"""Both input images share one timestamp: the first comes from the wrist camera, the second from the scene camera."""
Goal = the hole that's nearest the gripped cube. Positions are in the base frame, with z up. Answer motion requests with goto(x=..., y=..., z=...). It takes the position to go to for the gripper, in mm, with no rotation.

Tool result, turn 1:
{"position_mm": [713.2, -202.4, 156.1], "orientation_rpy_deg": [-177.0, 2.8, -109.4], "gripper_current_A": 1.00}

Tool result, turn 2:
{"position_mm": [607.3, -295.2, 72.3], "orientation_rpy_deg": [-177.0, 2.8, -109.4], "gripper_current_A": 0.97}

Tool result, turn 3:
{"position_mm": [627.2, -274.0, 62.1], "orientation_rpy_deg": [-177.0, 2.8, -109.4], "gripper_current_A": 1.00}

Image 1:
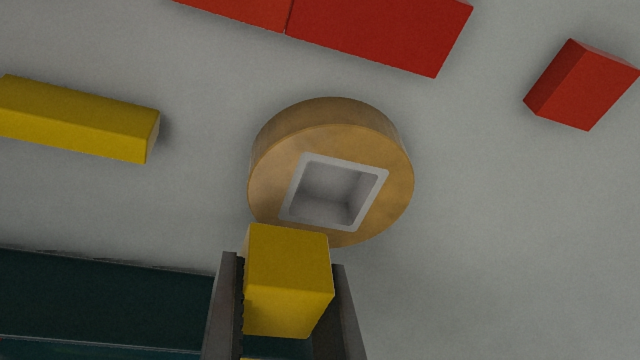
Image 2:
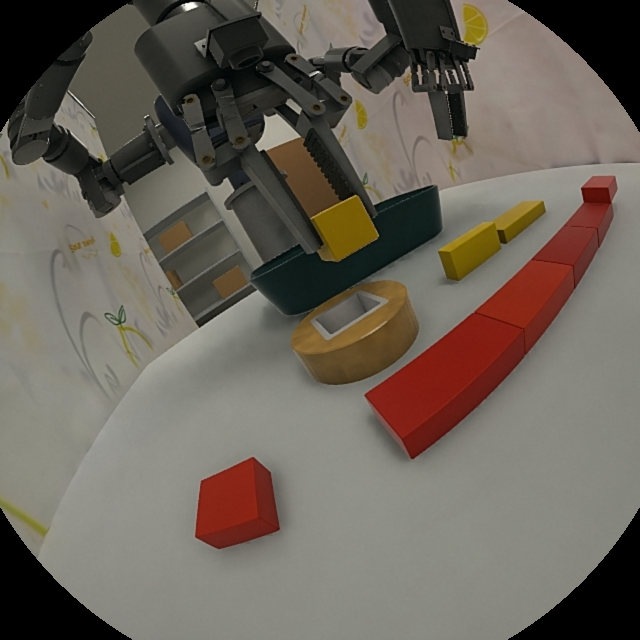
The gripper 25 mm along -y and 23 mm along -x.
goto(x=604.2, y=-299.0, z=62.1)

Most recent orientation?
[-177.0, 2.8, -109.4]

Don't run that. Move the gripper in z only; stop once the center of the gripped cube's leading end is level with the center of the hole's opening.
goto(x=627.2, y=-274.0, z=33.8)
